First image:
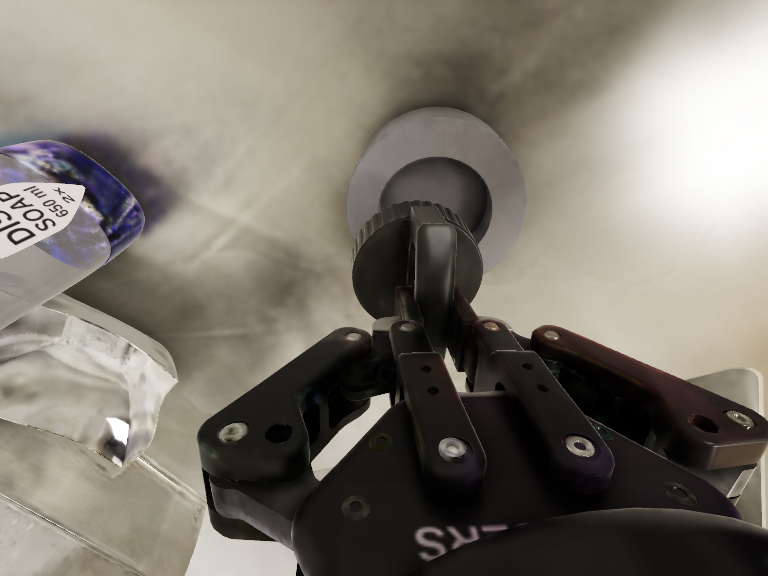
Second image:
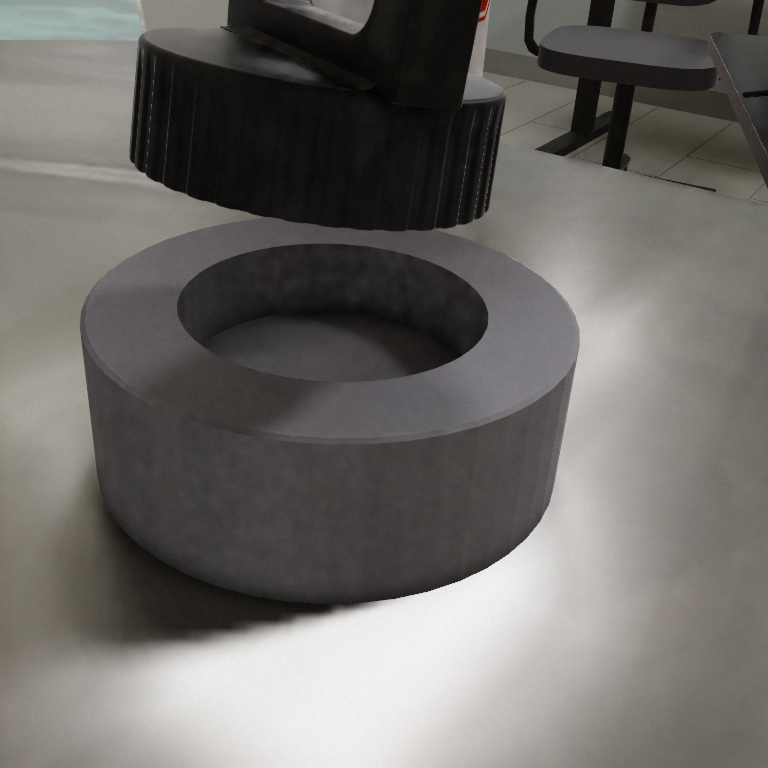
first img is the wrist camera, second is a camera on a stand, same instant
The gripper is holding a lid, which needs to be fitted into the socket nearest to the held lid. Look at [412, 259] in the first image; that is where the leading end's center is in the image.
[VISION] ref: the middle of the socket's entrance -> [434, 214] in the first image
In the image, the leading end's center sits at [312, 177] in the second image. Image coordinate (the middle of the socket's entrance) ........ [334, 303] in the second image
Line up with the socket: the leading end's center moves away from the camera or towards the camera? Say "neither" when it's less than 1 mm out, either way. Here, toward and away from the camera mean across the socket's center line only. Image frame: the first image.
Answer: towards
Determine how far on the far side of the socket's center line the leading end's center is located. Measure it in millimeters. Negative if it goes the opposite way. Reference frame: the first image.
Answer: 11.7
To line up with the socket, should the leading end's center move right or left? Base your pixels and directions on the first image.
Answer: right
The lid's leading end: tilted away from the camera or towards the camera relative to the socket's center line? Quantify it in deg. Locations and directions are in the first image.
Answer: away, 2°
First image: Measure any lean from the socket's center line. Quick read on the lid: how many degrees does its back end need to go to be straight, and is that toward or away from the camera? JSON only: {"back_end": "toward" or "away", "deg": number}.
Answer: {"back_end": "away", "deg": 2}
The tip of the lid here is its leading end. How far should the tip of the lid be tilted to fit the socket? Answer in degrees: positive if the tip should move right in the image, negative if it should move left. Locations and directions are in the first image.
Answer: +8°
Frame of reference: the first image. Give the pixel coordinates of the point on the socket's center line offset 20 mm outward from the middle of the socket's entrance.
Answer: [435, 228]
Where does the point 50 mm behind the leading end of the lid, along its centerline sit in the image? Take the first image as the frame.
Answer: [426, 309]
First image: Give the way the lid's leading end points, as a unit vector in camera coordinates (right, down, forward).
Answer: [-0.06, -0.51, 0.86]
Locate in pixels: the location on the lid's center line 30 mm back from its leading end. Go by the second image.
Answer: [333, 15]
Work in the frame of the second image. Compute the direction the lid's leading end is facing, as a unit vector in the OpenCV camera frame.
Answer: [-0.15, 0.90, 0.42]
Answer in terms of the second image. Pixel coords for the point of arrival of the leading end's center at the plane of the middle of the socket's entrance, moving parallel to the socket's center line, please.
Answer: [309, 338]
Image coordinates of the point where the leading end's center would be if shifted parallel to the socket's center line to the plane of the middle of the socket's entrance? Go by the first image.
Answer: [413, 233]
